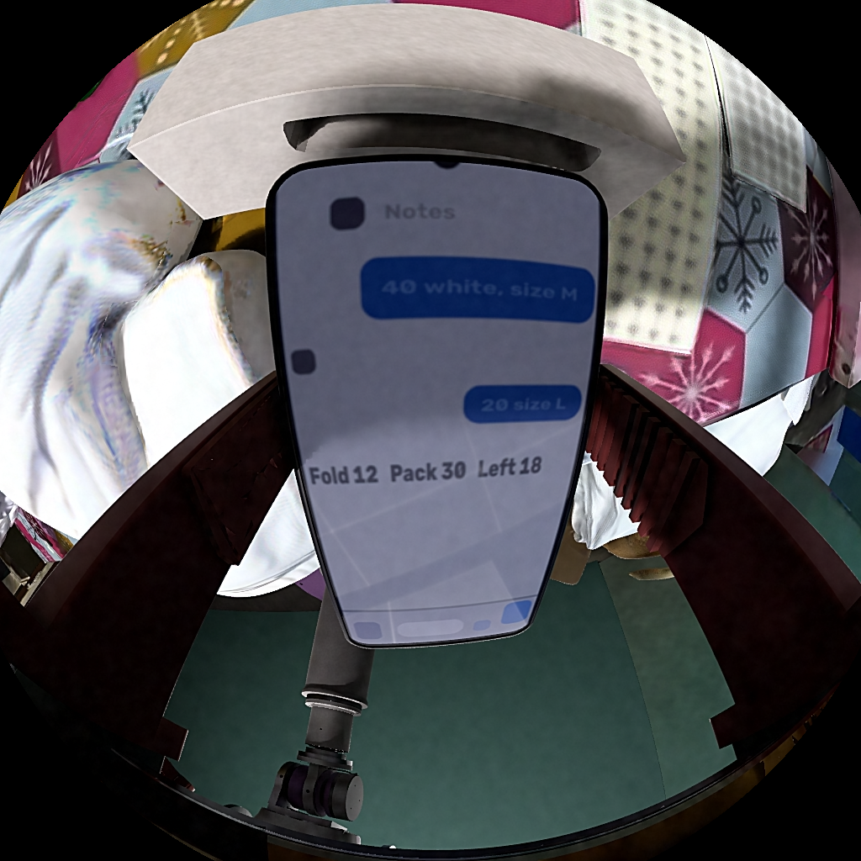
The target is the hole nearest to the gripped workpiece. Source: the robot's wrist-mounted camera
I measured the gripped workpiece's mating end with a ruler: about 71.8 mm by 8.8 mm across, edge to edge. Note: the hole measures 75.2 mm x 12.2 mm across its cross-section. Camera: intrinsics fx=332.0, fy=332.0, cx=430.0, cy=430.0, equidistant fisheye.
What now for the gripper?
Tilt the gripped workpiece's rear end 19° closer to the camera, pivoting on its leading end. Move the gripped workpiece 4.9 mm farther from the camera. Then push it straight in.
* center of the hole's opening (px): [447, 133]
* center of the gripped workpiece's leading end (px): [445, 158]
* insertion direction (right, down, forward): [0.01, -1.00, -0.09]
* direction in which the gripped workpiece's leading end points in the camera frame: [0.00, -0.91, -0.41]
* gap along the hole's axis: 13.2 mm
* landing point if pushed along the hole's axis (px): [444, 119]
